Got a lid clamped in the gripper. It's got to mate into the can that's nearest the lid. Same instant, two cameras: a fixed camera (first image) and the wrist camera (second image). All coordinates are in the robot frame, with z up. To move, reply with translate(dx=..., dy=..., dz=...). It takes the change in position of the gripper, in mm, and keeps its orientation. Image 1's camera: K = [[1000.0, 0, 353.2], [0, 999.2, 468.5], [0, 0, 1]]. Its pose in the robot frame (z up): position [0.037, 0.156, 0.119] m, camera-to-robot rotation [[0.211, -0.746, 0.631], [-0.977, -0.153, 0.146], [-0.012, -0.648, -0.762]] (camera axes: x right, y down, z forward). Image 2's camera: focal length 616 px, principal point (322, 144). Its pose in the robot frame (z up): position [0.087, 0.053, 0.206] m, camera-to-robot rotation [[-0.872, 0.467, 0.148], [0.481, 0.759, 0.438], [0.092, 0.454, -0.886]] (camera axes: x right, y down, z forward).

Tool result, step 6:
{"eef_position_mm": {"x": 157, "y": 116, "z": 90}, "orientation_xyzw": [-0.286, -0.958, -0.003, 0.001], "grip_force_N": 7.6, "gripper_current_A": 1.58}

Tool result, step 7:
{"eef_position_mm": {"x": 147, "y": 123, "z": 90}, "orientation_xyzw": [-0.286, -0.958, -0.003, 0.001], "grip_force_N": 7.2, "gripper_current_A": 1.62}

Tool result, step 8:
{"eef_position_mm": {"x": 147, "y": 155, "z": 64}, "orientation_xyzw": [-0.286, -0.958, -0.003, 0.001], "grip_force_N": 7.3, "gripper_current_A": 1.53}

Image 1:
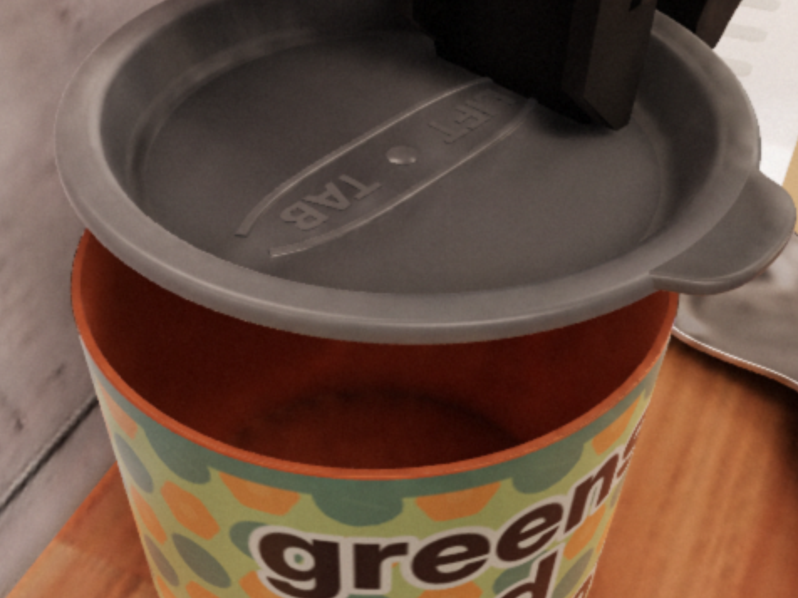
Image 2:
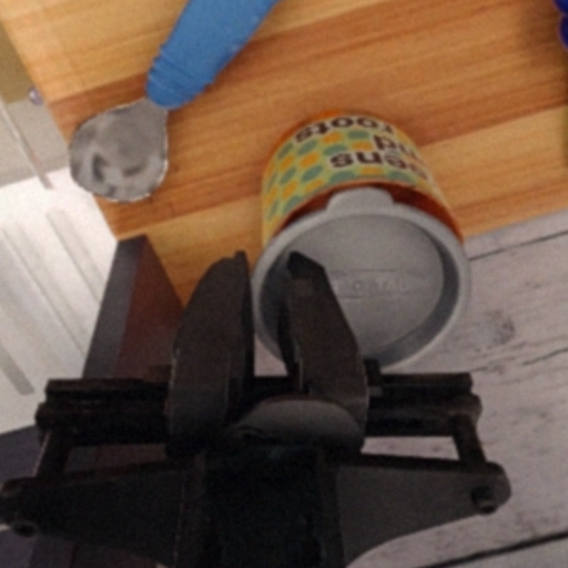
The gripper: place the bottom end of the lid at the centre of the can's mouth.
translate(dx=-3, dy=2, dz=-9)

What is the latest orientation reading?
[-0.286, -0.958, -0.003, 0.001]
